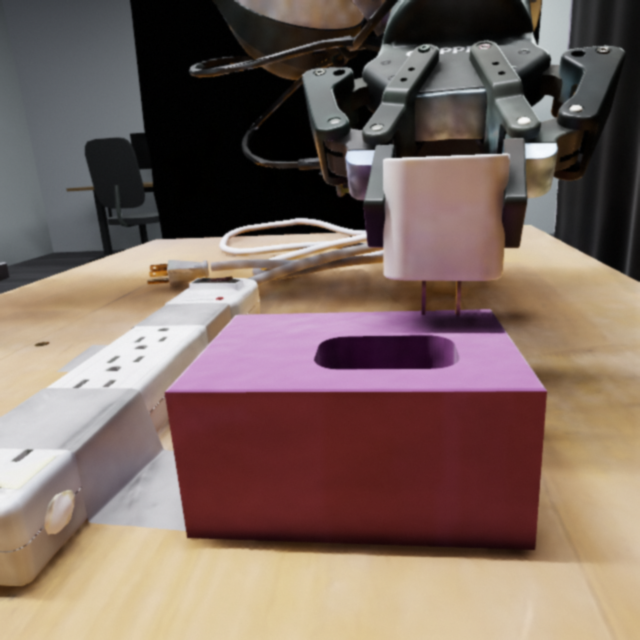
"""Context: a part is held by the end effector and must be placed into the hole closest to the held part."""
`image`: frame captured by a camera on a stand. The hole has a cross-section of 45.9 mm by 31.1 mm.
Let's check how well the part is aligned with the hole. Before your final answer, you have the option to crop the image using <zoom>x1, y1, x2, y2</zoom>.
<zoom>210, 40, 580, 410</zoom>
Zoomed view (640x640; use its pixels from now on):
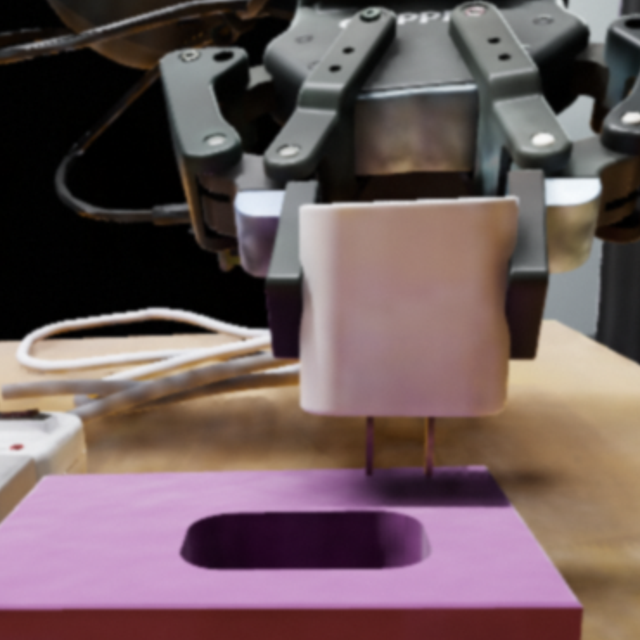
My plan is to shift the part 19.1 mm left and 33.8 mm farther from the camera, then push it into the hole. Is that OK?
No. That move goes the wrong way. Twist the part 5° counterclockwise, as seen from its top. Move the part 19.1 mm left and 33.8 mm closer to the camera. Then push it straight in.
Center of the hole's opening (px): (303, 538)
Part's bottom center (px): (398, 474)
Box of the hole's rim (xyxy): [180, 510, 431, 570]
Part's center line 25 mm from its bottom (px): (401, 361)
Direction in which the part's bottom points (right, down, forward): [0.04, 0.96, 0.29]
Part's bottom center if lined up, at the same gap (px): (303, 526)
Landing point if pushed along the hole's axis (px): (398, 484)
